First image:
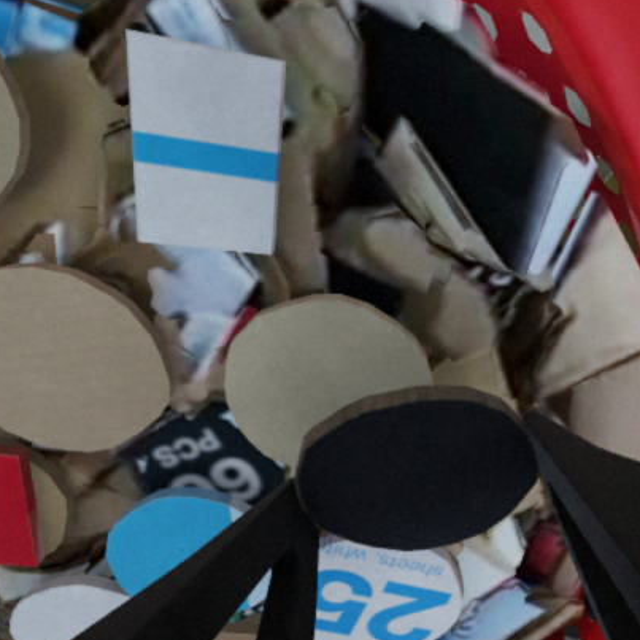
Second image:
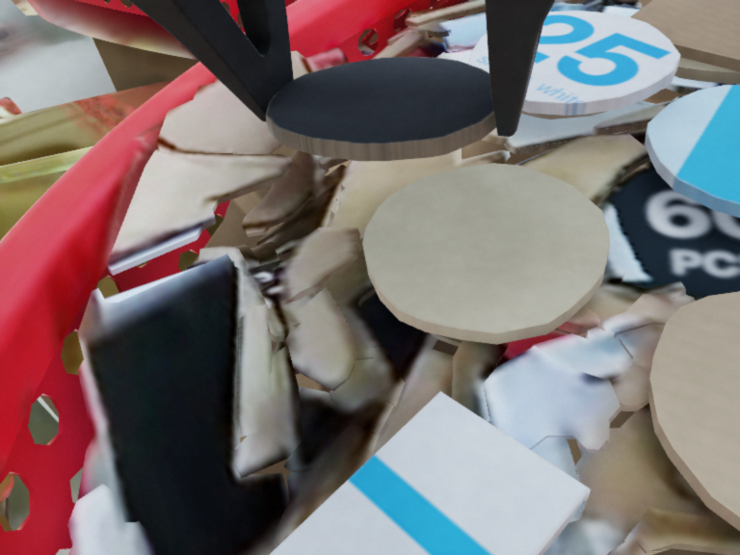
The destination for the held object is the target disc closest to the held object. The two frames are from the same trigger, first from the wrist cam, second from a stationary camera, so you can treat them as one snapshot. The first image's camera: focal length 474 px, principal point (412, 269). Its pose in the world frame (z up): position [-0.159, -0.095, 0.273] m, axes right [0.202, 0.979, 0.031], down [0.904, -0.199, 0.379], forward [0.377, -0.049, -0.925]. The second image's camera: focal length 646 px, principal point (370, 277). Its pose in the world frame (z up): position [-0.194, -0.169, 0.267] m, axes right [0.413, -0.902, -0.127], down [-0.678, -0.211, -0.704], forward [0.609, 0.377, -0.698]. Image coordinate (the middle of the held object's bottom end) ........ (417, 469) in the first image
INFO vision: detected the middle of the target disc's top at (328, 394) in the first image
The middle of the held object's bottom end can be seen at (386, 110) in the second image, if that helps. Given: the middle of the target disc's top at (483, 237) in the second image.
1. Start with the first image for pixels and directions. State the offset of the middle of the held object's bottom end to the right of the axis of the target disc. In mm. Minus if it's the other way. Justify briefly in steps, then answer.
Leading end at (417, 469), target disc at (328, 394)
Gap along the axis ≈ 29.6 mm
Pushed straight on, it lands at (413, 389)
Its miss has a component of 84.6 px to the right
Scale that way ≈ 3.49 px/mm
Offset = 84.6 / 3.49 = 24.2 mm
Answer: 24.2
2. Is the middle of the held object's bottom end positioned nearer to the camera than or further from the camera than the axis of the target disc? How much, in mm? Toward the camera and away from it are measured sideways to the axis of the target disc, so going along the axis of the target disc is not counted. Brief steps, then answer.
The first image: leading end at (417, 469), target disc at (328, 394)
The second image: leading end at (386, 110), target disc at (483, 237)
Let g be the gap along the axis, d the offset away from the first image's camera, and s the offset to the right in the first image
s ≈ 24.2 mm
In the first image it looks 12.6 mm out along the axis: 0.61 g + 0.78 d - 0.11 s = 12.6
In the second image it looks -21.8 mm across the axis (right is positive): 0.58 d - 0.82 s = -21.8
Solving: g = 29.3 mm, d = -3.4 mm
Answer: nearer, 3.4 mm
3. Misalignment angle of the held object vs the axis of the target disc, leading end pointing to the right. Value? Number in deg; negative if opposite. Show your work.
Leading end at (417, 469)
10 mm back along its center line: (421, 510)
If it were straight, that would be at (419, 505)
The difference has a component of 3.2 px to the right
At about 4.72 px/mm, that's 3.2 / 4.72 = 0.7 mm
Its tail end leans asin(0.7 / 10) = 4° that way, so its leading end points to the left
Answer: -4
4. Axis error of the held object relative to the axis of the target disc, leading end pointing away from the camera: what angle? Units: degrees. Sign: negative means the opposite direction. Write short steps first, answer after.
If it were straight, the held object would be seen about 45° from end-on
It's seen about 54° from end-on
Its tail end leans 54 - 45 = 9° further from the camera, so its leading end points nearer to the camera
Answer: -9
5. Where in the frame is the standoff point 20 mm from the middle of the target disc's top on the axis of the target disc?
(317, 444)
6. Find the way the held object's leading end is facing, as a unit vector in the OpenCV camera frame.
[-0.08, -0.51, 0.85]
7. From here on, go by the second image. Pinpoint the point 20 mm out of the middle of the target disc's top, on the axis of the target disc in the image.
(483, 169)
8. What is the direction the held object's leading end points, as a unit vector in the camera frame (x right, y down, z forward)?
[0.08, 0.81, 0.59]
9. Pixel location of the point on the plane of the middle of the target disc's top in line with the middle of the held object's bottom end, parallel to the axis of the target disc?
(399, 210)
